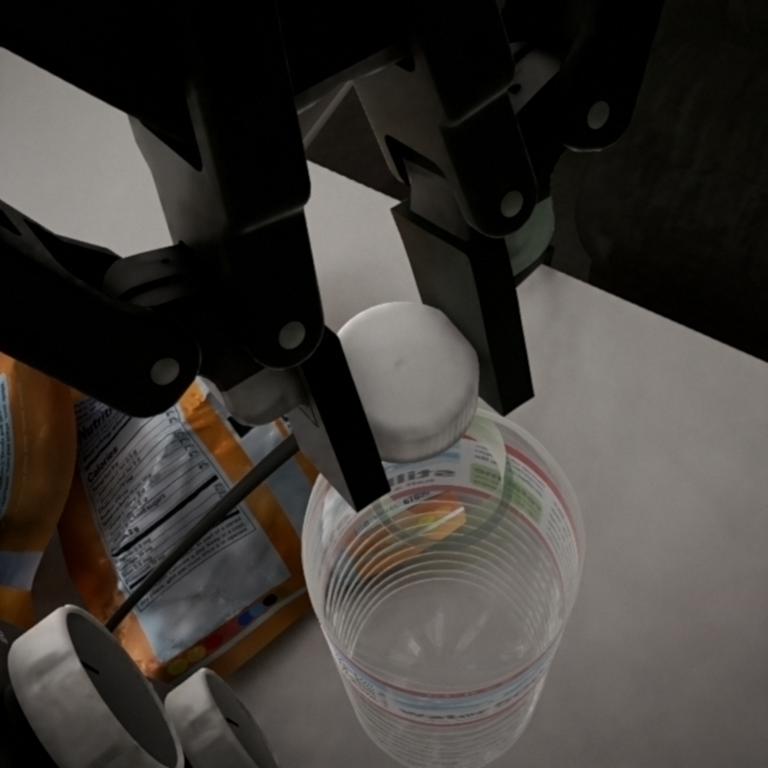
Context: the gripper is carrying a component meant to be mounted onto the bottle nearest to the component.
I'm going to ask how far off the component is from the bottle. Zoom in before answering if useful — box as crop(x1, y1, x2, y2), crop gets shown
crop(250, 220, 650, 620)
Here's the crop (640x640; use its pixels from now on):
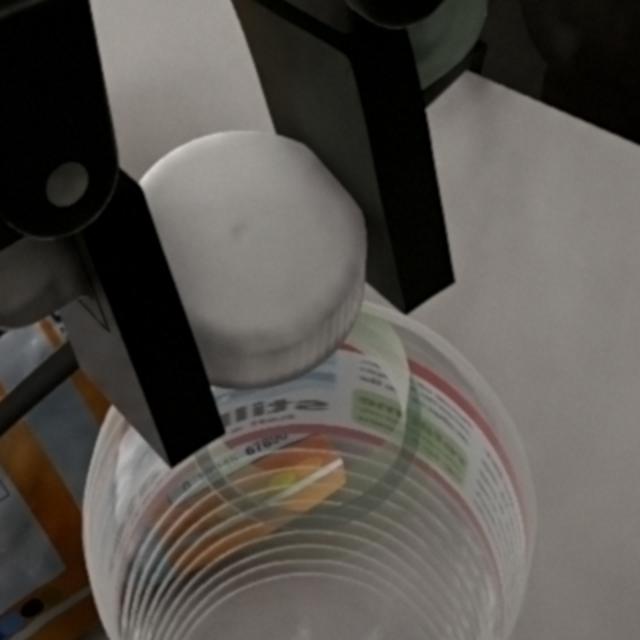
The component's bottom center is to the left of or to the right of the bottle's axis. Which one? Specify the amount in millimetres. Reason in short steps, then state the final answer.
Bottom at (243, 279), bottle at (304, 414)
Gap along the axis ≈ 17.0 mm
Pushed straight on, it lands at (250, 342)
Its miss has a component of 48.5 px to the left
Scale that way ≈ 8.33 px/mm
Offset = 48.5 / 8.33 = 5.8 mm
So: 5.8 mm left
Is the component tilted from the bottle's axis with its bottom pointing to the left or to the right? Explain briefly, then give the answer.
Bottom at (243, 279)
10 mm back along its center line: (242, 236)
If it were straight, that would be at (239, 236)
The difference has a component of 2.7 px to the right
At about 9.29 px/mm, that's 2.7 / 9.29 = 0.3 mm
Its upper end leans asin(0.3 / 10) = 2° that way, so its bottom points to the left
So: Left
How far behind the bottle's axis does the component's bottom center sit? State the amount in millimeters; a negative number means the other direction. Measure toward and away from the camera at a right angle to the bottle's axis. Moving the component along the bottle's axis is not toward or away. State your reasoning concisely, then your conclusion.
Bottom at (243, 279), bottle at (304, 414)
Gap along the axis ≈ 17.0 mm
Pushed straight on, it lands at (250, 342)
Its miss has a component of 75.2 px away from the viewer
Scale that way ≈ 7.64 px/mm
Offset = 75.2 / 7.64 = 9.8 mm
So: +9.8
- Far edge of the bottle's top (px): (295, 308)
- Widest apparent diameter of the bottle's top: 235 px
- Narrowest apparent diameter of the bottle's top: 215 px
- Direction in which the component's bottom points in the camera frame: [0.03, 0.47, 0.88]
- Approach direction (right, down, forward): [0.06, 0.46, 0.88]
